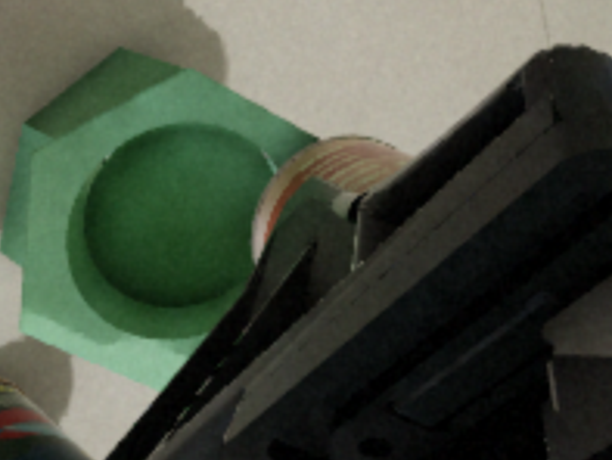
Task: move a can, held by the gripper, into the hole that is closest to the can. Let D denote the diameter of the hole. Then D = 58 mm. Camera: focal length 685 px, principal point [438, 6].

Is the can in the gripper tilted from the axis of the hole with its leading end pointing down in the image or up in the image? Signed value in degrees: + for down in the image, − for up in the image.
-4
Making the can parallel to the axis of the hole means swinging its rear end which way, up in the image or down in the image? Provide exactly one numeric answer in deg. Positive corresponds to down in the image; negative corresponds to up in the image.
-4
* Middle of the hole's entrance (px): [184, 229]
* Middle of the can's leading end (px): [345, 227]
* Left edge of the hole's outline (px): [66, 236]
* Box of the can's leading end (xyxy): [251, 134, 429, 323]
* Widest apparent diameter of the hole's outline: 234 px
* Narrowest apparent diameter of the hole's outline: 208 px
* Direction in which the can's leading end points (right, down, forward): [-0.41, 0.05, 0.91]
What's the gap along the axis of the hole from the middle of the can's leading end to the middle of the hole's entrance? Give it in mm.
Can't tell exactly from nearly end-on: about 0 to 14 mm. A look from the side would settle it.
